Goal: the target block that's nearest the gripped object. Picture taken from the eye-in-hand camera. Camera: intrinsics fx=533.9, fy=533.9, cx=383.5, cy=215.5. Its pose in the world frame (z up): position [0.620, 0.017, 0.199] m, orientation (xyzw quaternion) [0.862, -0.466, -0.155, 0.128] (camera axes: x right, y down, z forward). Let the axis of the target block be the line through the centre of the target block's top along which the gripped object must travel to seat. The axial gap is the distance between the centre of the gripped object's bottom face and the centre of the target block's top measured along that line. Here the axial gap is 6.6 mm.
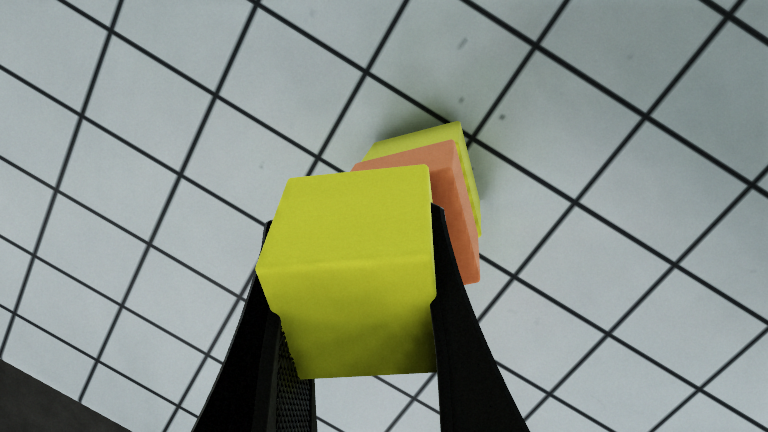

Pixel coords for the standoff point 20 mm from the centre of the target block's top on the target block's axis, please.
(397, 274)
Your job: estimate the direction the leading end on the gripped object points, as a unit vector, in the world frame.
[0.16, 0.21, -0.96]
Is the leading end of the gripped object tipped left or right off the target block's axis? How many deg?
9 degrees left
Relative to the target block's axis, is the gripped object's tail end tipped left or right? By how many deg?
9 degrees right
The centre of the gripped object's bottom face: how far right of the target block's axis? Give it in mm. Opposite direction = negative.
-10.8
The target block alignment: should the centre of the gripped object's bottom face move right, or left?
right
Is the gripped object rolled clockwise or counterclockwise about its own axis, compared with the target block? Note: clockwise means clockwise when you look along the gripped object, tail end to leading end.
clockwise
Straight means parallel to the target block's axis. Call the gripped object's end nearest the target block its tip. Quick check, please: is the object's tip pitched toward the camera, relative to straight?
Yes
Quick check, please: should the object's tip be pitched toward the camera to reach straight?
No
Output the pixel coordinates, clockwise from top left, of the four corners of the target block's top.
(329, 196), (451, 166), (481, 284), (366, 305)
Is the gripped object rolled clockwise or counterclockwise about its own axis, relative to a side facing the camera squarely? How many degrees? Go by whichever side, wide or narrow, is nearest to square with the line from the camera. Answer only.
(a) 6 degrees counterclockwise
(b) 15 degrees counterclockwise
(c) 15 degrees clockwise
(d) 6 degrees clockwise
b
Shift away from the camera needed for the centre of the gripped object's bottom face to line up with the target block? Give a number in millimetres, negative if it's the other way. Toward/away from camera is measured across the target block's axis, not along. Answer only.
+3.0
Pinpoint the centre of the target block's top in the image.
(406, 240)
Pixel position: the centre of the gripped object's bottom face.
(368, 227)
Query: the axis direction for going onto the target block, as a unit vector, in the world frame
[0.00, 0.00, -1.00]
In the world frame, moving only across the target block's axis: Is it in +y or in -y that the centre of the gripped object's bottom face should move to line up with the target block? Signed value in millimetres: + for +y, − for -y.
-11.2
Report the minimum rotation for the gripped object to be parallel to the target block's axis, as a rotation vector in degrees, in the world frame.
[-12, 9, 0]
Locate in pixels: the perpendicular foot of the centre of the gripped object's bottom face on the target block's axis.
(403, 250)
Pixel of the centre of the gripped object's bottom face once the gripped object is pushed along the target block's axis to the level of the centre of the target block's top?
(372, 217)
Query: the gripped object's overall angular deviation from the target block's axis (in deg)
15
